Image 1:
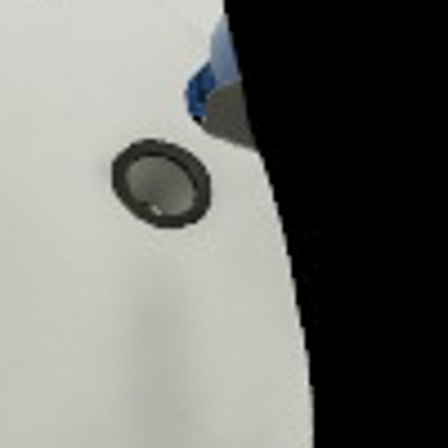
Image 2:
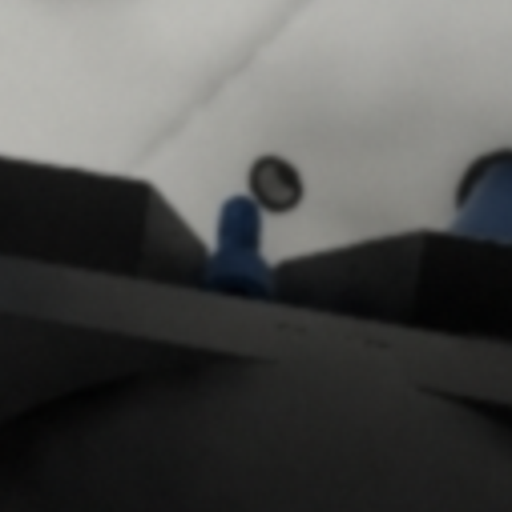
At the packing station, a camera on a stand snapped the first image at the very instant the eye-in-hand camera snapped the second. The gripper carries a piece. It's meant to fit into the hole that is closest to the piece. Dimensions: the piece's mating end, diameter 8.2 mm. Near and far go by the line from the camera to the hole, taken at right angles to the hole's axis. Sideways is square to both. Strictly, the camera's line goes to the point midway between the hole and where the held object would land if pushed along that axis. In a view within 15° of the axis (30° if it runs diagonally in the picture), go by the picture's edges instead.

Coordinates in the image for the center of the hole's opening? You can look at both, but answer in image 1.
(162,183)
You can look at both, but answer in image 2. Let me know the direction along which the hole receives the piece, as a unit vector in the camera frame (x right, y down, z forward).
[0.53, -0.20, 0.82]
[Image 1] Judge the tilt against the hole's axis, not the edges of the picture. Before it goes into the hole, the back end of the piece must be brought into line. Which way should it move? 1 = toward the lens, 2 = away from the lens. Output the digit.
2
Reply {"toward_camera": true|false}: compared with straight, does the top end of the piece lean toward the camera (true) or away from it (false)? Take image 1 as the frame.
{"toward_camera": true}
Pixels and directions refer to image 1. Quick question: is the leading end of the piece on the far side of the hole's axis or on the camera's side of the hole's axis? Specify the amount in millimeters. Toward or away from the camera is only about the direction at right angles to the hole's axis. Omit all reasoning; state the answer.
camera's side, 0.5 mm
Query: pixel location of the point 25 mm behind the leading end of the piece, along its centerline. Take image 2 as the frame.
(236,291)
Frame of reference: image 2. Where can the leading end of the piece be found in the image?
(240,213)
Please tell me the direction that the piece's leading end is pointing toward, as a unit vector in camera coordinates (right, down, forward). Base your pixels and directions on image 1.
[-0.34, 0.00, 0.94]
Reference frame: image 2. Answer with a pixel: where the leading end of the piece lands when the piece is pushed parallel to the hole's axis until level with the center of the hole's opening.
(277,184)
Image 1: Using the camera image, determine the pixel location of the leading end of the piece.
(220,100)
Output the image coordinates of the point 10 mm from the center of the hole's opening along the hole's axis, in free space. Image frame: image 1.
(192,135)
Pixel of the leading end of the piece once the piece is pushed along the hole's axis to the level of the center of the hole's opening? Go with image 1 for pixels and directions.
(164,188)
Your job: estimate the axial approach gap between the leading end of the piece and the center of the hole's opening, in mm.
17.7 mm
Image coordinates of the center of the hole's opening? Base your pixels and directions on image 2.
(274,184)
